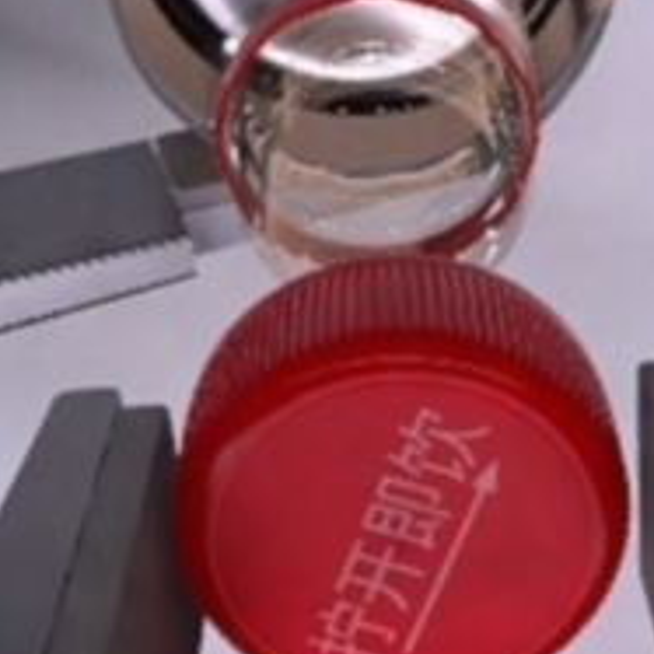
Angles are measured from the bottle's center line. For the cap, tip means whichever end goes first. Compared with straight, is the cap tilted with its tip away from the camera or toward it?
It's tilted with its tip away from the camera.
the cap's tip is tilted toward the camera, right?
no
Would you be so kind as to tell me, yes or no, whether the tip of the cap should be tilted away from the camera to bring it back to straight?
No
